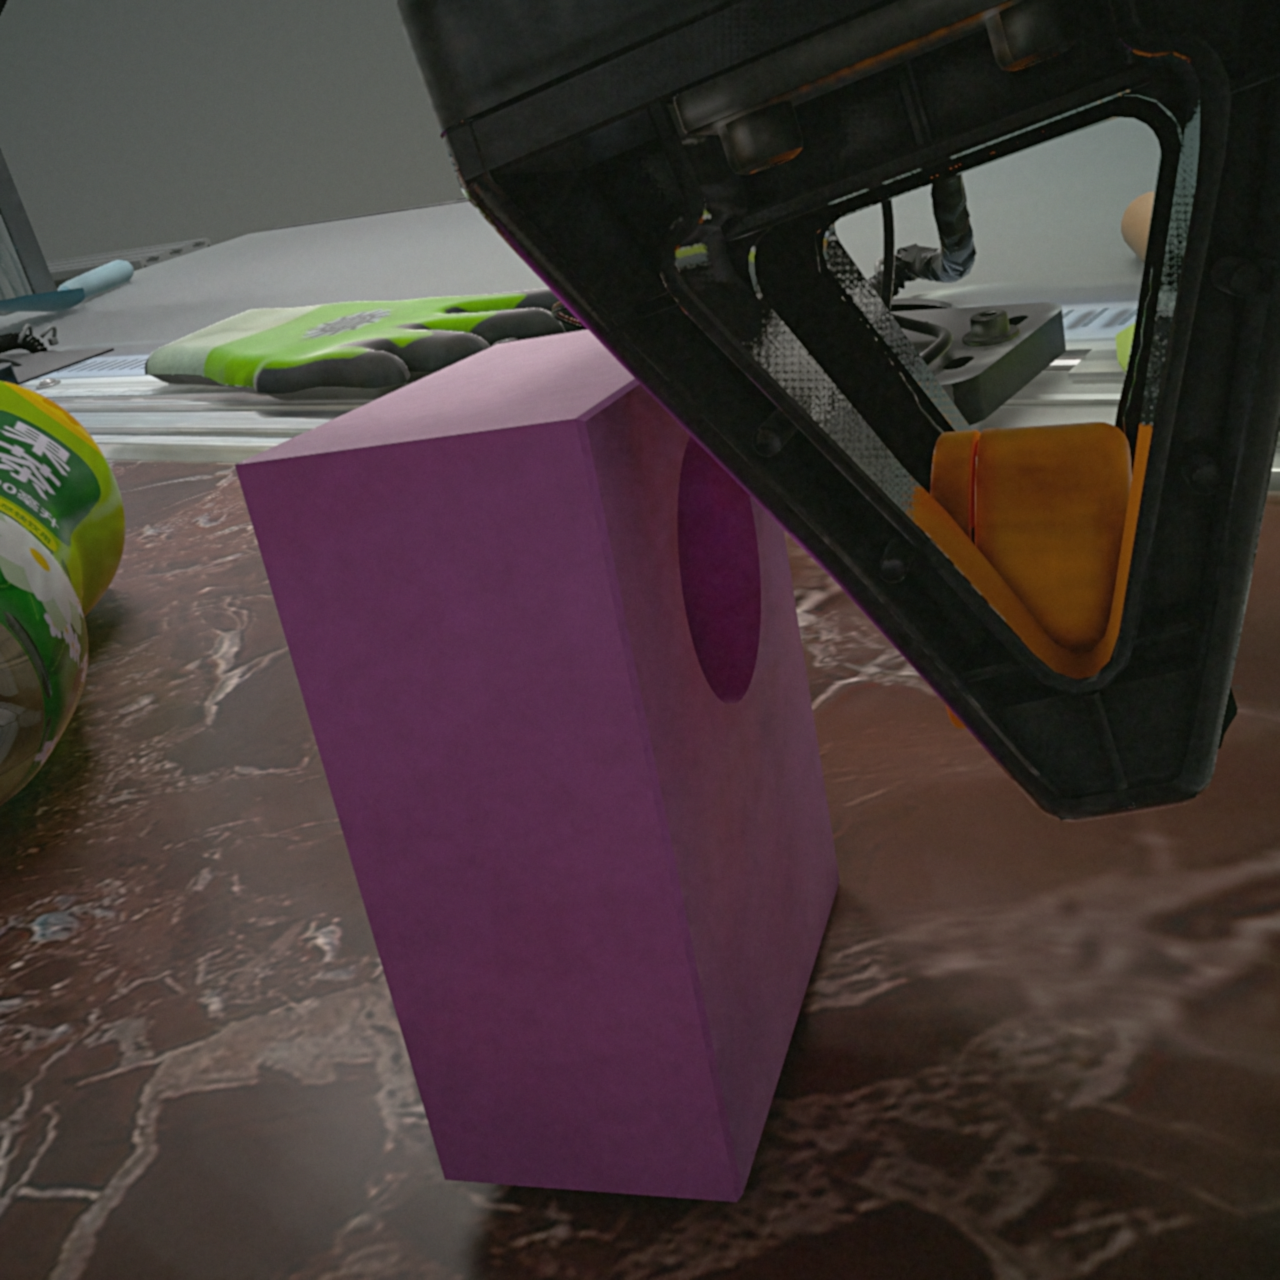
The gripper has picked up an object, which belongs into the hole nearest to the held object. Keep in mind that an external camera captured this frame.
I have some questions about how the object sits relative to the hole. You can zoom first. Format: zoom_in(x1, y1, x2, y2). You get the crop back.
zoom_in(530, 230, 1280, 980)
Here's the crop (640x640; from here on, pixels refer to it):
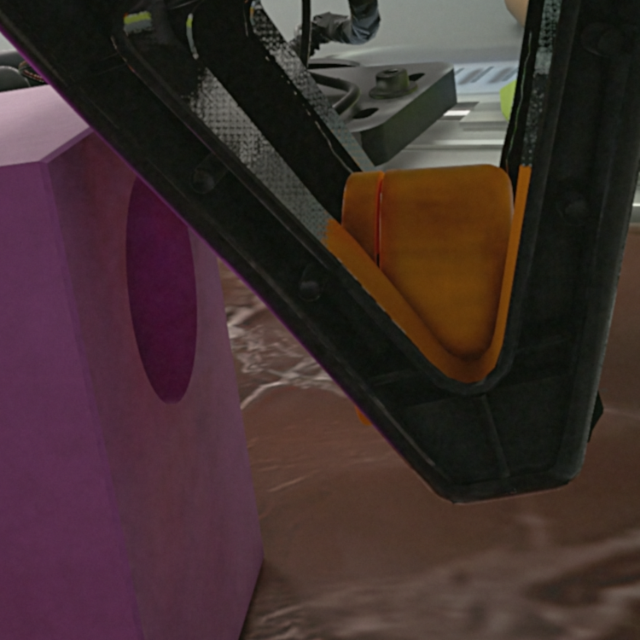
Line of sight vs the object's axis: 83°
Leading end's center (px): (358, 299)
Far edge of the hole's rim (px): (195, 282)
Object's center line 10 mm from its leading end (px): (444, 294)
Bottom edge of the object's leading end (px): (364, 424)
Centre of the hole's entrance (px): (164, 283)
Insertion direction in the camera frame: [-0.94, 0.07, 0.34]
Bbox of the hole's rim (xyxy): [126, 161, 197, 404]
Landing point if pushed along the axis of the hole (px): (162, 315)
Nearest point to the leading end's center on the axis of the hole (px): (357, 265)
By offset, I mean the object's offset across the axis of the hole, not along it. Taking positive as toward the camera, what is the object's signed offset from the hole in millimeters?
+2.3 mm
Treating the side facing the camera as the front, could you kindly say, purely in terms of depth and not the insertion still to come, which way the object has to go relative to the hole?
Toward the back
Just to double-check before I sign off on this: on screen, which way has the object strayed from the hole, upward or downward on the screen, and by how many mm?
Downward, 4.1 mm
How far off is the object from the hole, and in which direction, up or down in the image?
4.1 mm down
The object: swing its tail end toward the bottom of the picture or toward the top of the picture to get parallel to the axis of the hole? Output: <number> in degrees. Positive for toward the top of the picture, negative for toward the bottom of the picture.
+1
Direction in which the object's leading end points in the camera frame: [-0.94, 0.04, 0.34]
